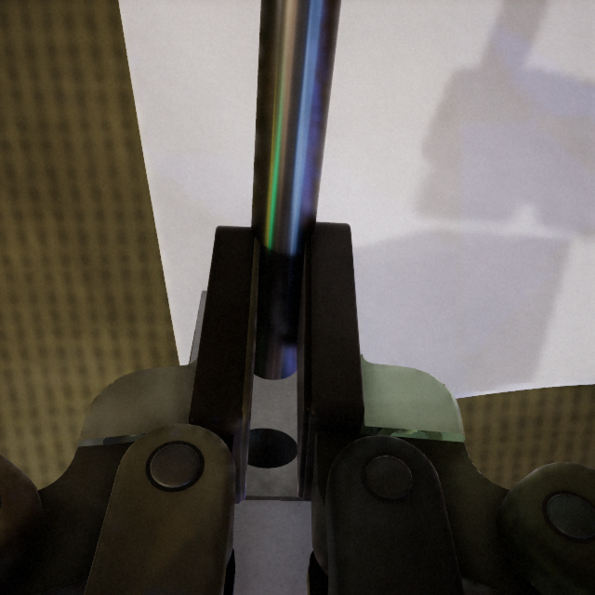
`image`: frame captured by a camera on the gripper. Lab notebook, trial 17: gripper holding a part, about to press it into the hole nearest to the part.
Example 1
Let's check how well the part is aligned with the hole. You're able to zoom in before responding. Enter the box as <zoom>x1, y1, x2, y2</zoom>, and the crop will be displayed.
<zoom>110, 160, 470, 520</zoom>
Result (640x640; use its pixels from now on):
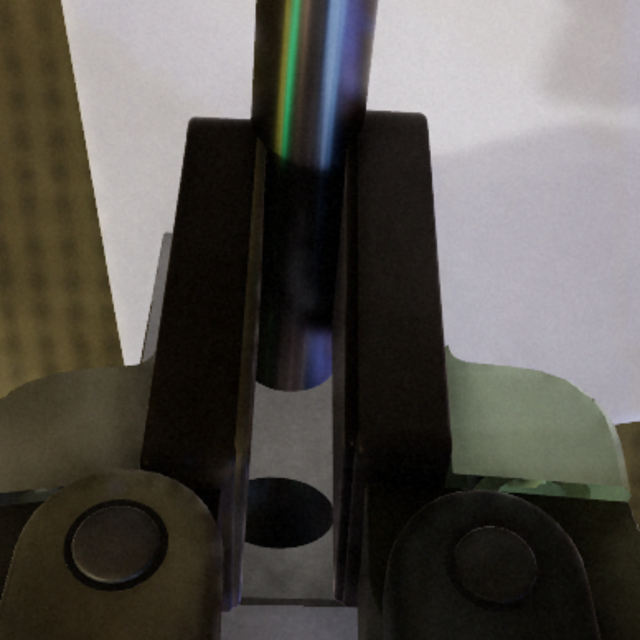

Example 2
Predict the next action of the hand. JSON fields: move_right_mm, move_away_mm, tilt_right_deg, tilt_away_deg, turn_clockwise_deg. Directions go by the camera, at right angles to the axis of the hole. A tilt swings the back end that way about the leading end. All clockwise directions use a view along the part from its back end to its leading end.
{"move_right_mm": -0.1, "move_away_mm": -3.5, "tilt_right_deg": 0, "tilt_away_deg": 15, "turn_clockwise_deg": 0}

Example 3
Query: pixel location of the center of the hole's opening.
[276, 511]

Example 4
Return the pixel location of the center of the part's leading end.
[288, 362]

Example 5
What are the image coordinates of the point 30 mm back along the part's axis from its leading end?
[308, 104]

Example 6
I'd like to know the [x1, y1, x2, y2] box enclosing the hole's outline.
[217, 477, 334, 548]

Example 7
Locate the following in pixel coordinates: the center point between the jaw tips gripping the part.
[299, 204]

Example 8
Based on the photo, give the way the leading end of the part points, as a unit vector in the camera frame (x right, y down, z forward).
[-0.08, 0.78, 0.62]

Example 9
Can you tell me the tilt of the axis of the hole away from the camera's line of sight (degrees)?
53.9 degrees

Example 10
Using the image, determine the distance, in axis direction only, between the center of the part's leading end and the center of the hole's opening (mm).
15 mm

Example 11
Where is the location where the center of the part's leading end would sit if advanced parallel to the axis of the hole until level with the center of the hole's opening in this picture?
[278, 490]
